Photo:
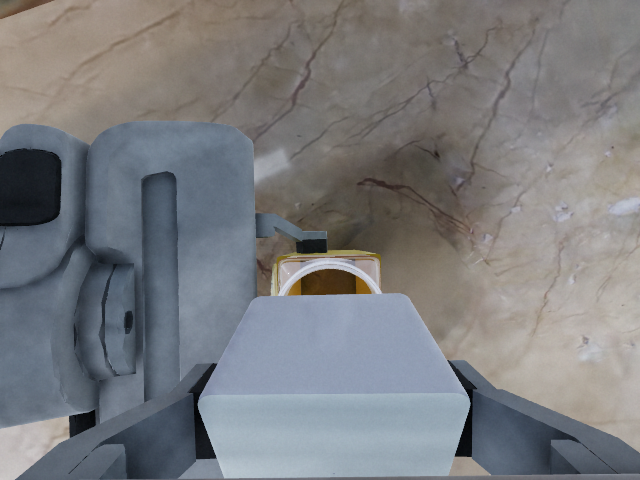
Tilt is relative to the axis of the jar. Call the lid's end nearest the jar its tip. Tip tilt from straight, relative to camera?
26° toward the camera.
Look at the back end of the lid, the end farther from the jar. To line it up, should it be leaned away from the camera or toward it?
Toward it
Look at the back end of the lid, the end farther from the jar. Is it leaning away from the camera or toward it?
Away
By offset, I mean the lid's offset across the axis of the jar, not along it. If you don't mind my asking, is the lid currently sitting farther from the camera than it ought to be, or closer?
farther
